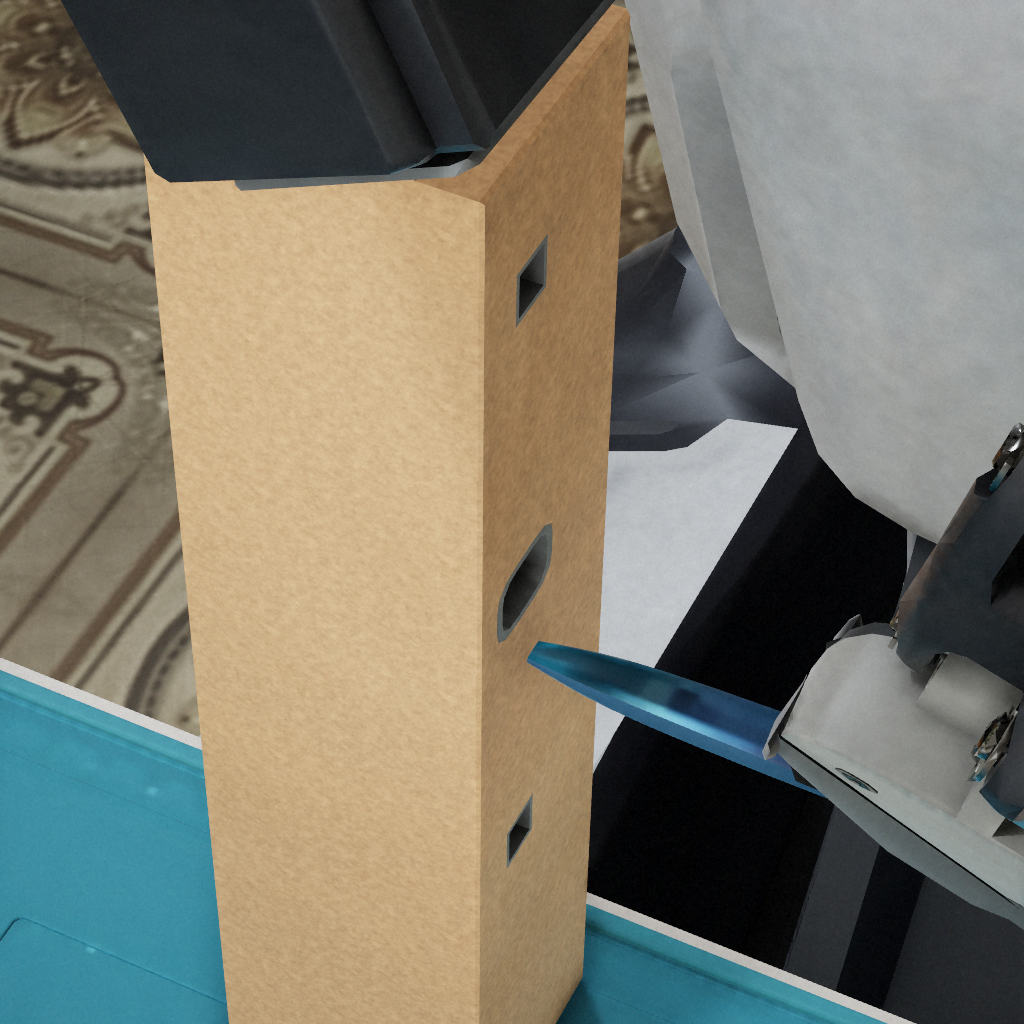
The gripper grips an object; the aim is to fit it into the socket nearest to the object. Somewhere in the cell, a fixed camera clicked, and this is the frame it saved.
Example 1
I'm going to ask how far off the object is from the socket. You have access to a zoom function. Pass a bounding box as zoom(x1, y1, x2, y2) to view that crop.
zoom(370, 360, 810, 800)
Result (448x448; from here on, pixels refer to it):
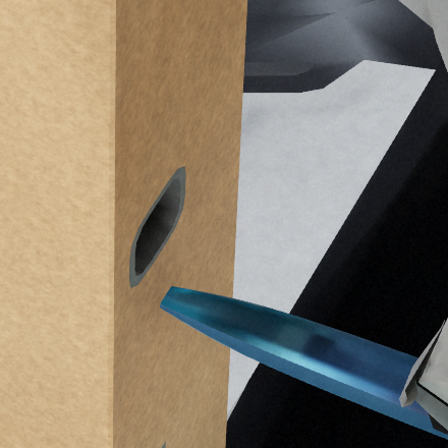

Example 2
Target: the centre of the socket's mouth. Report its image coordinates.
(157, 226)

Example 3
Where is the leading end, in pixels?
(166, 297)

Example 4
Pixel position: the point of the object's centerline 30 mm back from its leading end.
(392, 382)

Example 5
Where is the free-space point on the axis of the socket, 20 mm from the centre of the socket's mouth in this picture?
(307, 282)

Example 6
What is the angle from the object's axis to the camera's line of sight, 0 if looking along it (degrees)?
73.5°

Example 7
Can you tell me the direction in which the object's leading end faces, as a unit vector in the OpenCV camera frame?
[-0.90, -0.33, 0.31]

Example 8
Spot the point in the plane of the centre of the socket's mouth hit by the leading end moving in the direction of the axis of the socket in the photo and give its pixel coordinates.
(138, 286)

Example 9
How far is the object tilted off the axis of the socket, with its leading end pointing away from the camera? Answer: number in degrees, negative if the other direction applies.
+0.5

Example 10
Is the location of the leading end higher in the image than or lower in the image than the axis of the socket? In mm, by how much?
Lower, 7.7 mm

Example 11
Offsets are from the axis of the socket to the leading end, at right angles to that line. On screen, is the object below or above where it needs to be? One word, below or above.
below
